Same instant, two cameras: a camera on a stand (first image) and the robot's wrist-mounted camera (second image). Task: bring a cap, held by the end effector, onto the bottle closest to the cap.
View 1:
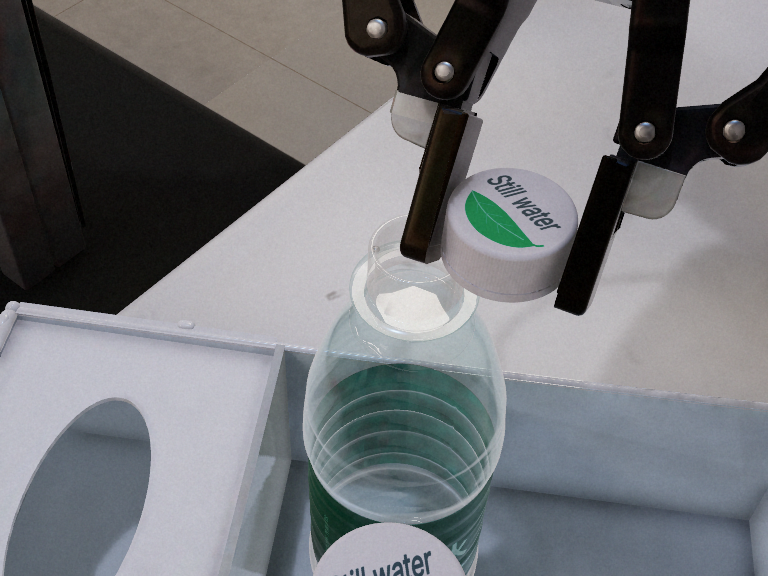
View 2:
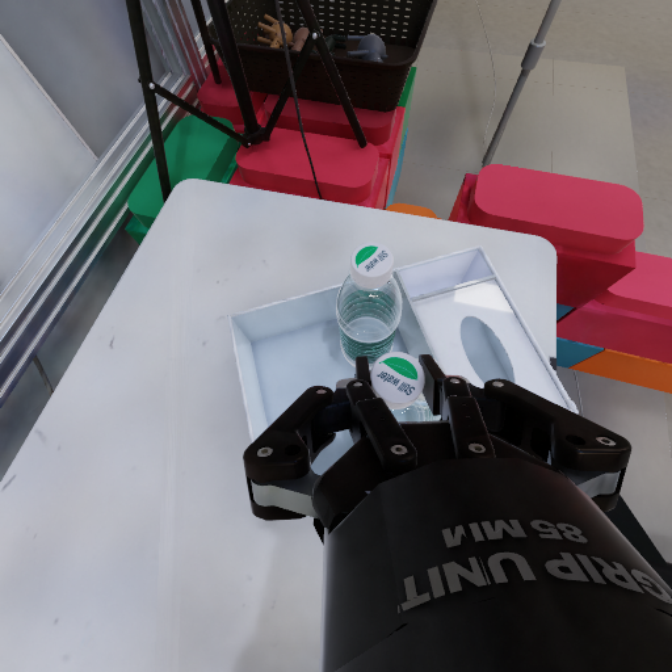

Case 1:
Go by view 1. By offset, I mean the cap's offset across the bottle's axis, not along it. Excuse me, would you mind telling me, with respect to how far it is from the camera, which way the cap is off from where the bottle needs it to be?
Too near the camera
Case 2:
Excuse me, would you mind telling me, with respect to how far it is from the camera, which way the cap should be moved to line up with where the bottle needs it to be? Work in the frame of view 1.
Farther from the camera
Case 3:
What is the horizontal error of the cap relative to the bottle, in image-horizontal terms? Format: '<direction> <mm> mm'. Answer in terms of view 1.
right 22.2 mm
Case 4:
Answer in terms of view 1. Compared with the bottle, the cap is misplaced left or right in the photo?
Right
